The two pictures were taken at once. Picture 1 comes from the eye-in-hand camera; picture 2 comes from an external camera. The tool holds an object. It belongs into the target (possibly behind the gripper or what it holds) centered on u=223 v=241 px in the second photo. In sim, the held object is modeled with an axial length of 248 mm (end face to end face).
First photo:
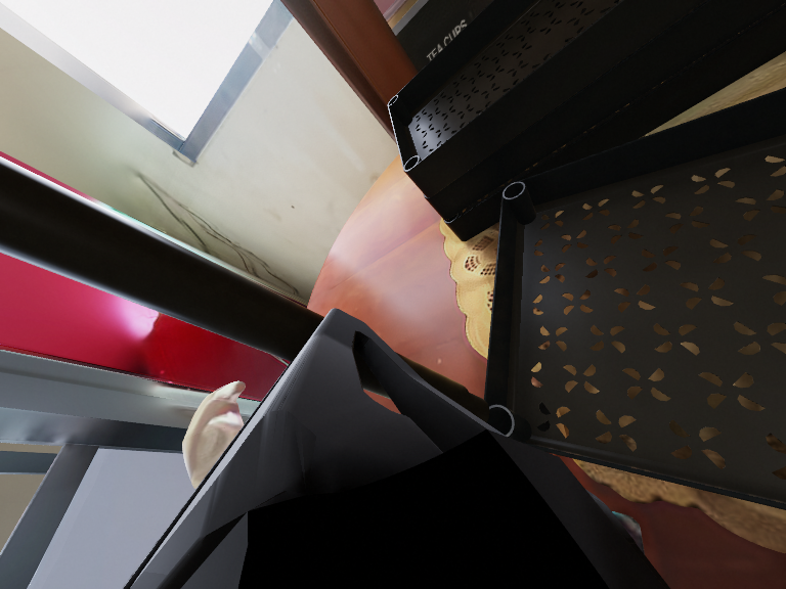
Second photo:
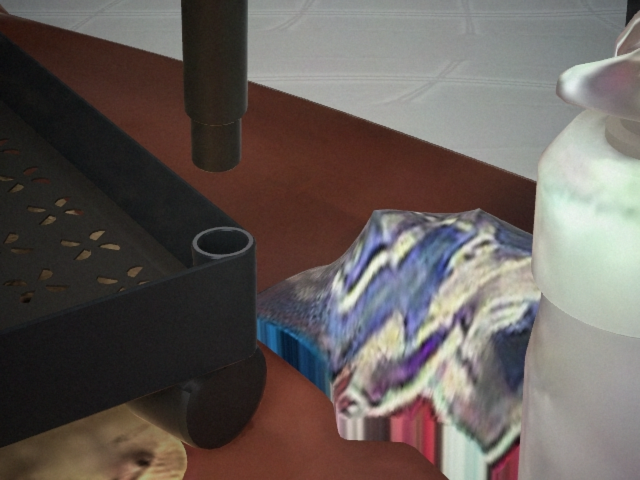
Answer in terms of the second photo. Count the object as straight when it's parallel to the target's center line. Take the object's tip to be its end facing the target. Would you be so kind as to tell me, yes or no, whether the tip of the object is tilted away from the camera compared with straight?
Yes
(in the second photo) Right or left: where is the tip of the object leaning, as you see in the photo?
left
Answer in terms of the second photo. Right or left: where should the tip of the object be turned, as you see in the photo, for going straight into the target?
right
